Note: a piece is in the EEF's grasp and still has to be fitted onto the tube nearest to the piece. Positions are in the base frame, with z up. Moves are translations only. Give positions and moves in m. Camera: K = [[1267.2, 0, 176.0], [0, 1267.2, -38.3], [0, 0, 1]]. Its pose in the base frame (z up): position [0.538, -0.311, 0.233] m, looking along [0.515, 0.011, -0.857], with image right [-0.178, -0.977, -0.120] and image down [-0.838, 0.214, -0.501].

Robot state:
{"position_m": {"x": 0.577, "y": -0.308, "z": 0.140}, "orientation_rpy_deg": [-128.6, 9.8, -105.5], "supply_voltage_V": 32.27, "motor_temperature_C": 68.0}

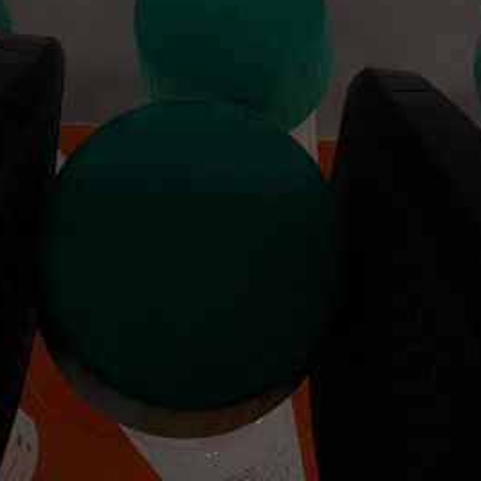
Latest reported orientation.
[-128.6, 9.8, -105.5]
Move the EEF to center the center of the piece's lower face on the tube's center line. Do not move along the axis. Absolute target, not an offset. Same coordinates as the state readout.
{"x": 0.578, "y": -0.306, "z": 0.140}
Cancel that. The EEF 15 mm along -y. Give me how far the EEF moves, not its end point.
{"x": 0.000, "y": -0.015, "z": 0.000}
